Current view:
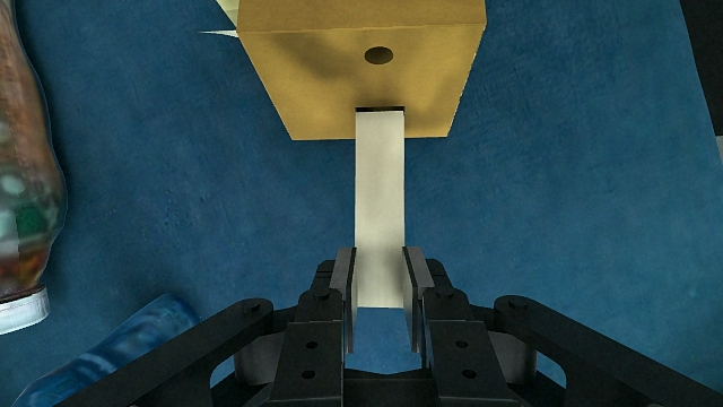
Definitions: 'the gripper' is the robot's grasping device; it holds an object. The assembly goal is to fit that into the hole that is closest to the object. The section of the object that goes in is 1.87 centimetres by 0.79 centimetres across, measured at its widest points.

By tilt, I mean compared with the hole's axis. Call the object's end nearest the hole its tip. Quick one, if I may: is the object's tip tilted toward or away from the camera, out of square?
Toward
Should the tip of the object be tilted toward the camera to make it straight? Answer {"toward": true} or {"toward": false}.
{"toward": false}
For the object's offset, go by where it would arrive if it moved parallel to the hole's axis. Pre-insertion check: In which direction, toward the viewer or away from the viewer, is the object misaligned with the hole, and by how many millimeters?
Toward the viewer, 4.0 mm
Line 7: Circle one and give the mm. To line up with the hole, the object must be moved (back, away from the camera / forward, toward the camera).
Back, away from the camera, 4.0 mm
